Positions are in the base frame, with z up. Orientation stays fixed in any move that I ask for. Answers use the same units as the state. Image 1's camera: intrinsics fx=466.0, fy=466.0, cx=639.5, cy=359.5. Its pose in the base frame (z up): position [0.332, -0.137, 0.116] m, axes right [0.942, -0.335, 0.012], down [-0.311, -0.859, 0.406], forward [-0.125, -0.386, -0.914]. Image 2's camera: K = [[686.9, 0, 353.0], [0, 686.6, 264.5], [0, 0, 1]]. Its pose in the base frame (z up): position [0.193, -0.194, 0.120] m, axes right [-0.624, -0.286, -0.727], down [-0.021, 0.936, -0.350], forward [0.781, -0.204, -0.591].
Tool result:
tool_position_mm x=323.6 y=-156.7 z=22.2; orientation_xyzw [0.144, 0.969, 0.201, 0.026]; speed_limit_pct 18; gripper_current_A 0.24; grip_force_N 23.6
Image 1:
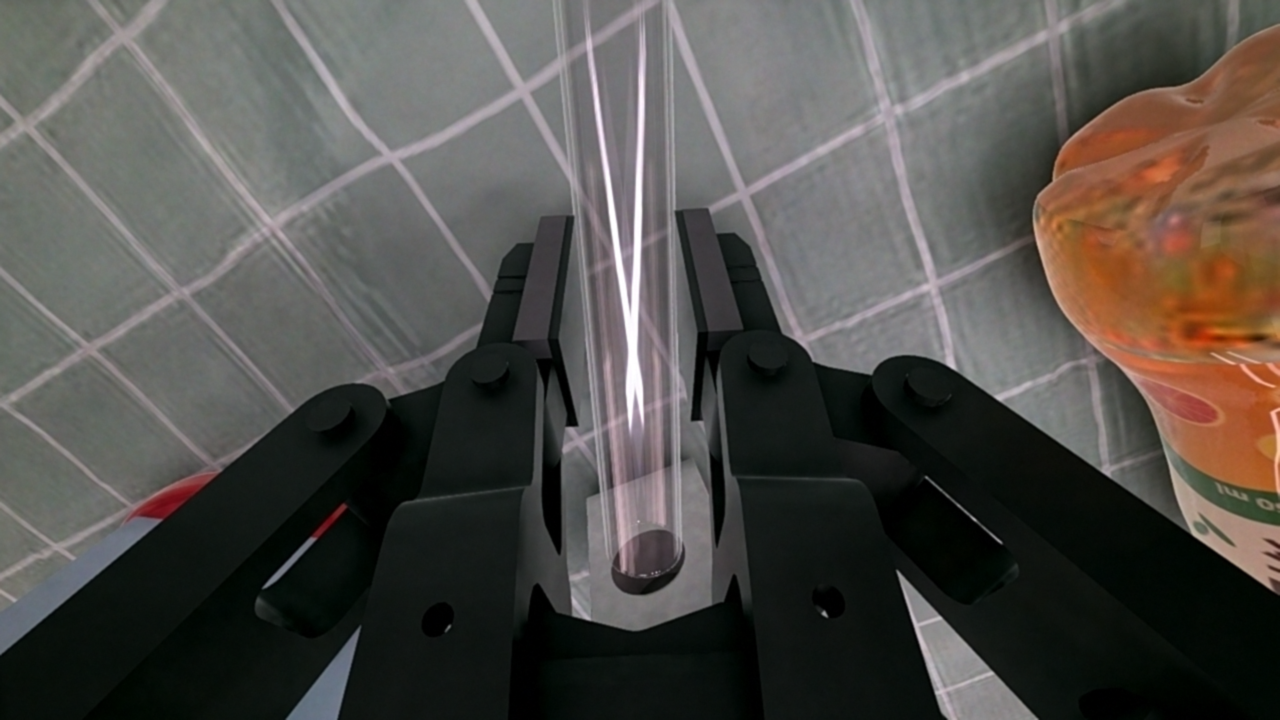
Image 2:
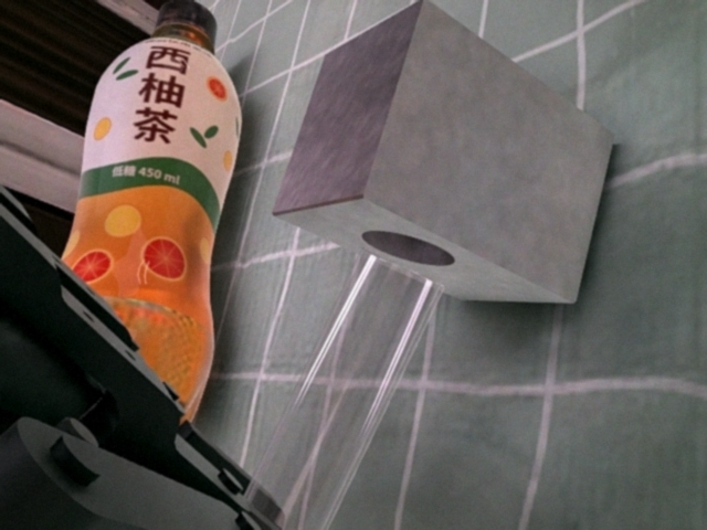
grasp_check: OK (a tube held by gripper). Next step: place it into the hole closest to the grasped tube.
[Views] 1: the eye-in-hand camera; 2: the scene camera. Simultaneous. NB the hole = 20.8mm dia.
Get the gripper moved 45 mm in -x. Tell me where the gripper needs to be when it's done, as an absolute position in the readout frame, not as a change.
x=278.6 y=-156.7 z=22.2

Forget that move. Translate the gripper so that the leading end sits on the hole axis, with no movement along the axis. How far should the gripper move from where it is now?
x=-0.3 y=0.0 z=0.4
